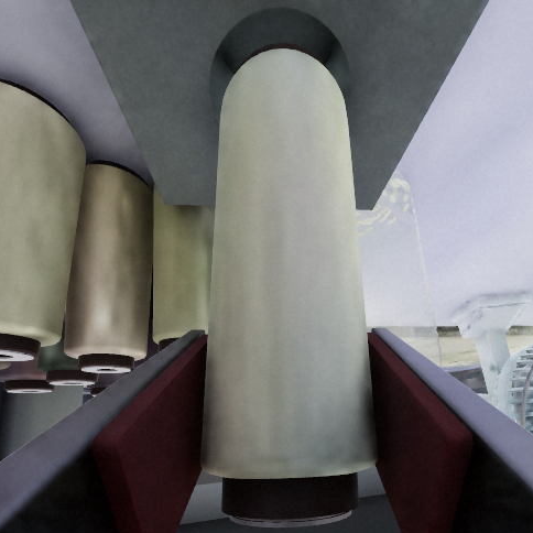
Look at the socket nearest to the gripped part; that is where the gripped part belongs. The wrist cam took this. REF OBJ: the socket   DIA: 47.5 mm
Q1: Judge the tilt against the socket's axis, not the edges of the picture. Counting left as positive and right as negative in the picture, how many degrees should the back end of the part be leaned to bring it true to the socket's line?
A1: -2°
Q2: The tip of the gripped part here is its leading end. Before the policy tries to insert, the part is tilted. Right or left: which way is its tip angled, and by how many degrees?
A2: Right, 2 degrees
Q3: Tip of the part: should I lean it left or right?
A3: Left.
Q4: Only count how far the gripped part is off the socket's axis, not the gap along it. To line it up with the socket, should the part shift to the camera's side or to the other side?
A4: the camera's side
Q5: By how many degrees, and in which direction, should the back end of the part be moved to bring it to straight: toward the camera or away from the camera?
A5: 9°, away from the camera
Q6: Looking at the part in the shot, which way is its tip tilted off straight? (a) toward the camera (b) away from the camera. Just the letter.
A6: b
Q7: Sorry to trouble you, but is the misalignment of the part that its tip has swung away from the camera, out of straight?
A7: Yes
